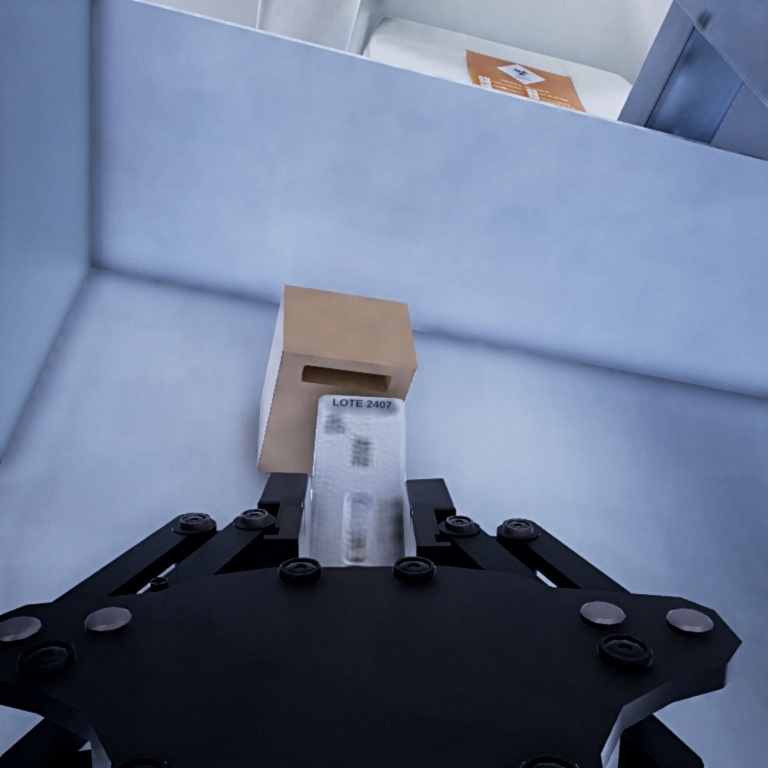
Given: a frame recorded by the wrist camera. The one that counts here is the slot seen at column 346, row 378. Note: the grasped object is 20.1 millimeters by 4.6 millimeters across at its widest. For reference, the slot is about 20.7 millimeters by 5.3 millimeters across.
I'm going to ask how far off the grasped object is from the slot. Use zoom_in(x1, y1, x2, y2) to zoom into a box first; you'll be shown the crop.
zoom_in(200, 310, 500, 610)
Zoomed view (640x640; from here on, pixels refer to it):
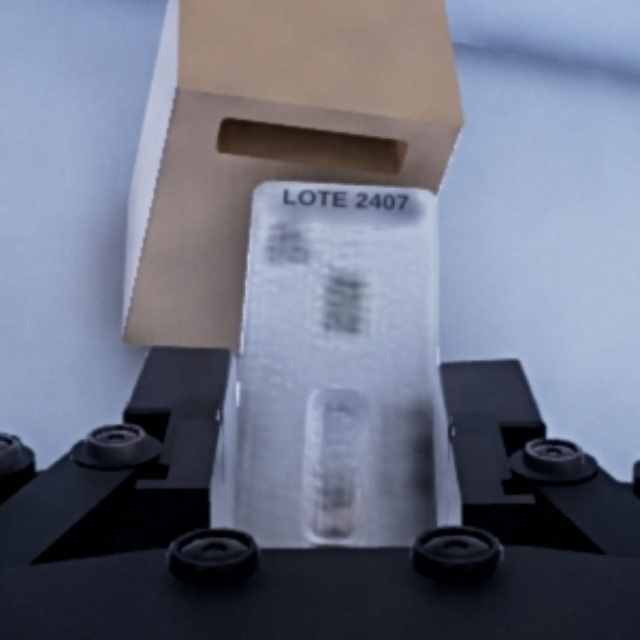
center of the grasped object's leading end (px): (345, 195)
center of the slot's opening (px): (312, 146)
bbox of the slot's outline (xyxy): [213, 116, 410, 175]
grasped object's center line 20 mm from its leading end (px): (339, 350)
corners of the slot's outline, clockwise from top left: (222, 116), (410, 141), (398, 175), (213, 152)
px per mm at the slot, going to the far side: 6.8
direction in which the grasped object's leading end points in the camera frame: [0.01, -0.79, 0.62]
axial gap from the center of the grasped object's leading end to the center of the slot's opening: 1.8 mm
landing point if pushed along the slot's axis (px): (344, 183)
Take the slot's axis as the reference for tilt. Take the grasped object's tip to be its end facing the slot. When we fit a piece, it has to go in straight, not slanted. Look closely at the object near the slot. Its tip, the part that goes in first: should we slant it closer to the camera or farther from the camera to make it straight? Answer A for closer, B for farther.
B
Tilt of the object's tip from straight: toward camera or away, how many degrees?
Toward, 8°
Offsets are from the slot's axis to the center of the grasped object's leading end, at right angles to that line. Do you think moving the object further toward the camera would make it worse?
No
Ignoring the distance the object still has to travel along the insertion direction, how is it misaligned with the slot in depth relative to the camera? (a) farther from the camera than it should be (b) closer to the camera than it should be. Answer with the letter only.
a
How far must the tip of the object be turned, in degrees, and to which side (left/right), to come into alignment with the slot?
6 degrees, left
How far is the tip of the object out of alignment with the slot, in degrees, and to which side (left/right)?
6 degrees, right
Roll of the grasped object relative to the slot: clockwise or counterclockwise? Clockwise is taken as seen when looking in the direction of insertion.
counterclockwise
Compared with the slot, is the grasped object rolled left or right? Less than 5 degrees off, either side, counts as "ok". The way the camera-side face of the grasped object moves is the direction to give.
left
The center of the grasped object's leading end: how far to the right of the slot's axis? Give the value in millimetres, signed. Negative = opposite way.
3.2
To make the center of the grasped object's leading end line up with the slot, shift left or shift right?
left
